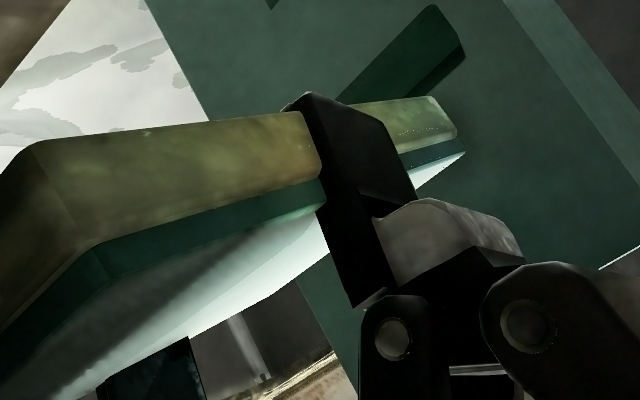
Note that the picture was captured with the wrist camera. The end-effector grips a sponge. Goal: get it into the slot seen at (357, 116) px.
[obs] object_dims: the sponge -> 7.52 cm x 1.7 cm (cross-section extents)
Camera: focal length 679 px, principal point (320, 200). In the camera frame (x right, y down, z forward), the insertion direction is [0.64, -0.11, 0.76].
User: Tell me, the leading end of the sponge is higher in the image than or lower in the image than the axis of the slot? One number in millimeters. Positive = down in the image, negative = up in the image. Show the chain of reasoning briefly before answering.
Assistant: Leading end at (344, 203), slot at (357, 116)
Gap along the axis ≈ 18.3 mm
Pushed straight in, it lands at (383, 196)
Its miss has a component of 81.9 px down in the image
Scale that way ≈ 3.44 px/mm
Offset = 81.9 / 3.44 = 23.8 mm
So: +23.8
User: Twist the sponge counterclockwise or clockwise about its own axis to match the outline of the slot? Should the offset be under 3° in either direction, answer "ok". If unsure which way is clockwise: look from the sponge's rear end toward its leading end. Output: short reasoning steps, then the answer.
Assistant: Across its leading end, its midline runs from (327, 178) to (361, 229)
Matched to the slot, that would run from (327, 178) to (362, 229)
So it's rolled about 1° clockwise
So: ok
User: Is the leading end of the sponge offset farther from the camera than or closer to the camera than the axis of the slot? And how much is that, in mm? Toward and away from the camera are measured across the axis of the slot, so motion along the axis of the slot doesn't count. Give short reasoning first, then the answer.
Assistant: Leading end at (344, 203), slot at (357, 116)
Gap along the axis ≈ 18.3 mm
Pushed straight in, it lands at (383, 196)
Its miss has a component of 16.9 px closer to the camera
Scale that way ≈ 2.81 px/mm
Offset = 16.9 / 2.81 = 6.0 mm
So: 6.0 mm closer
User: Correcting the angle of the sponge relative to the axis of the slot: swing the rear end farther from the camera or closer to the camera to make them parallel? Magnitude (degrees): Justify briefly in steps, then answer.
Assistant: Leading end at (344, 203)
50 mm back along its center line: (234, 246)
If it were straight, that would be at (201, 231)
The difference has a component of 28.0 px closer to the camera
At about 3.19 px/mm, that's 28.0 / 3.19 = 8.8 mm
Its rear end leans asin(8.8 / 50) = 10° that way, so its leading end points farther from the camera
So: 10° farther
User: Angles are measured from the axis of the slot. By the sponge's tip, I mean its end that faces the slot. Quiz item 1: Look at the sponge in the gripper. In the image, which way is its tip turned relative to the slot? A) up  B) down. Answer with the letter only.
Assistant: A
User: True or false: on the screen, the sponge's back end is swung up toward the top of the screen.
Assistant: False
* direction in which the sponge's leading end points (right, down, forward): [0.48, -0.17, 0.86]
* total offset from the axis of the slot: 24.5 mm
